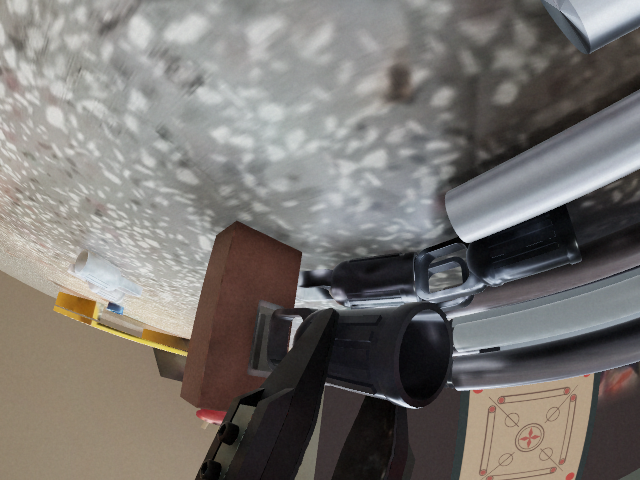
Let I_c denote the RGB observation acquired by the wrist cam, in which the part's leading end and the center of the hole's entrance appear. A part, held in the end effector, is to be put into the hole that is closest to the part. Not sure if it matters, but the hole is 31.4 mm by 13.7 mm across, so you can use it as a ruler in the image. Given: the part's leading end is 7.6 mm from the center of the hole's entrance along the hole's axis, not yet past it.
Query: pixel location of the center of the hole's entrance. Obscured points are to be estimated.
[267, 339]
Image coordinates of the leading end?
[276, 339]
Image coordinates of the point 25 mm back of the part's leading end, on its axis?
[305, 344]
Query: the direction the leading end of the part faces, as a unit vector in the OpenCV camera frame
[-0.59, 0.20, 0.78]
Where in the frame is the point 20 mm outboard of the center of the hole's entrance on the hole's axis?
[292, 339]
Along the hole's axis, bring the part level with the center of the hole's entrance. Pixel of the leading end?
[267, 339]
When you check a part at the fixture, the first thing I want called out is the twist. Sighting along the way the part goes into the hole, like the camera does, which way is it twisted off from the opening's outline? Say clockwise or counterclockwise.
counterclockwise
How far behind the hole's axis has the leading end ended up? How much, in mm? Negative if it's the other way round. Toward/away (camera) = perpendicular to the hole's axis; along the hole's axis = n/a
0.4
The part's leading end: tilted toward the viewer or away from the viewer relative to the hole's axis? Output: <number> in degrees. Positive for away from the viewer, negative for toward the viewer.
7
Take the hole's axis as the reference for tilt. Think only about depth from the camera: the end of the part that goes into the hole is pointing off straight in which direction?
Away from the camera
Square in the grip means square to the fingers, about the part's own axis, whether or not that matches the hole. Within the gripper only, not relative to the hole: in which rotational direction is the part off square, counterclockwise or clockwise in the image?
Counterclockwise
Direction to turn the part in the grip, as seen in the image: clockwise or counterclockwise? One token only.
clockwise
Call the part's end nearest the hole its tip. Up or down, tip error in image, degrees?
Up 6°
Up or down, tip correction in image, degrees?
Down 6°
